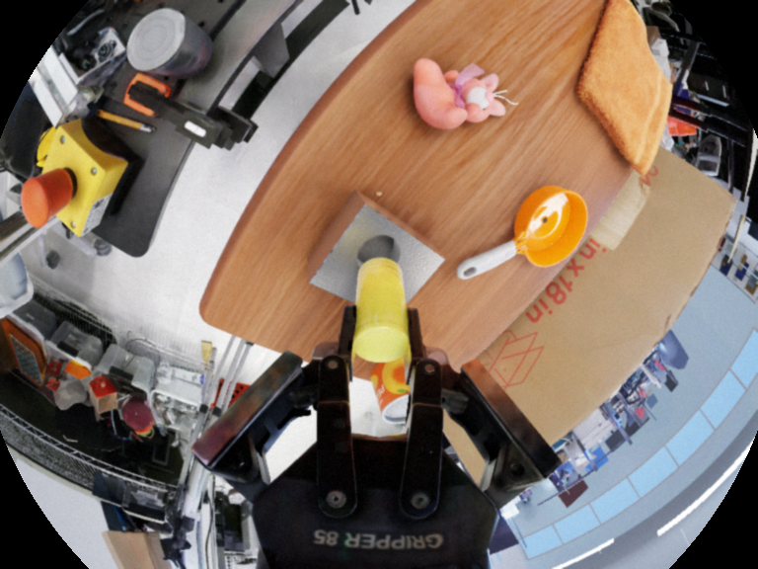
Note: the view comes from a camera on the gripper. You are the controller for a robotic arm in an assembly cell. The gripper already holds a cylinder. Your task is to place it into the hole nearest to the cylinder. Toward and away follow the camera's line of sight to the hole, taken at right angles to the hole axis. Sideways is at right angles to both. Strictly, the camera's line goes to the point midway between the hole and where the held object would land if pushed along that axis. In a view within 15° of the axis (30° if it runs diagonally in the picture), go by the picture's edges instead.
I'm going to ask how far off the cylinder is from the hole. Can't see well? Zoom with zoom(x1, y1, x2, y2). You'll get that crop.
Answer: zoom(300, 210, 470, 380)
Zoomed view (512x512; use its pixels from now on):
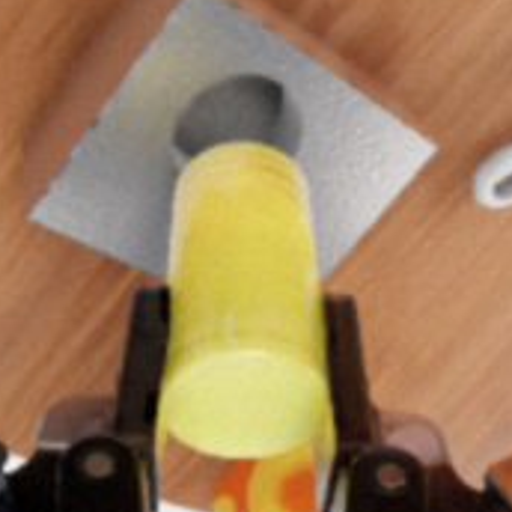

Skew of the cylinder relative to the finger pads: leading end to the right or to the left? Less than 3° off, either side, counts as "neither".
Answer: neither

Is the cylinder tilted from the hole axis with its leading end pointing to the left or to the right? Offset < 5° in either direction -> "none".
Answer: right

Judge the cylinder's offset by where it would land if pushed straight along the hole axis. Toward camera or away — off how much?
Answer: 3 mm away from the camera.

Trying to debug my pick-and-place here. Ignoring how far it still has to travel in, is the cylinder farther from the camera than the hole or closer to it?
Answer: Farther

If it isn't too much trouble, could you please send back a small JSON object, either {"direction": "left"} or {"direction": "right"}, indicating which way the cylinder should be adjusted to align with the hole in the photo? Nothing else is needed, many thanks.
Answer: {"direction": "right"}

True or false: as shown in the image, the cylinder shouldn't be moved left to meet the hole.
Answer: True

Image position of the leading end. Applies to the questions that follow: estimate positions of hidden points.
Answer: [241, 196]

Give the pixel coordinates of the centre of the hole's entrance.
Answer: [239, 136]

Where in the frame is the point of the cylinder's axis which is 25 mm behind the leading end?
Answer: [242, 271]

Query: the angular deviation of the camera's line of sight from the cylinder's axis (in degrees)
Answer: 37

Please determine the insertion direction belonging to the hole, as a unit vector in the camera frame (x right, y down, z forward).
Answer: [-0.26, -0.56, 0.79]

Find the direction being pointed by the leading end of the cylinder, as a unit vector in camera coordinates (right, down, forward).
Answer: [0.00, -0.62, 0.78]

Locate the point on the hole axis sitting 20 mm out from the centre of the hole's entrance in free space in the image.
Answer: [263, 180]

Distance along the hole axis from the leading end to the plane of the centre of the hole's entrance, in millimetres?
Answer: 17 mm

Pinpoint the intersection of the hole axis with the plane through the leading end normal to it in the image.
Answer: [259, 172]

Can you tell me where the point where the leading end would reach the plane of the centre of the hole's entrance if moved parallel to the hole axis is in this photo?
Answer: [223, 158]
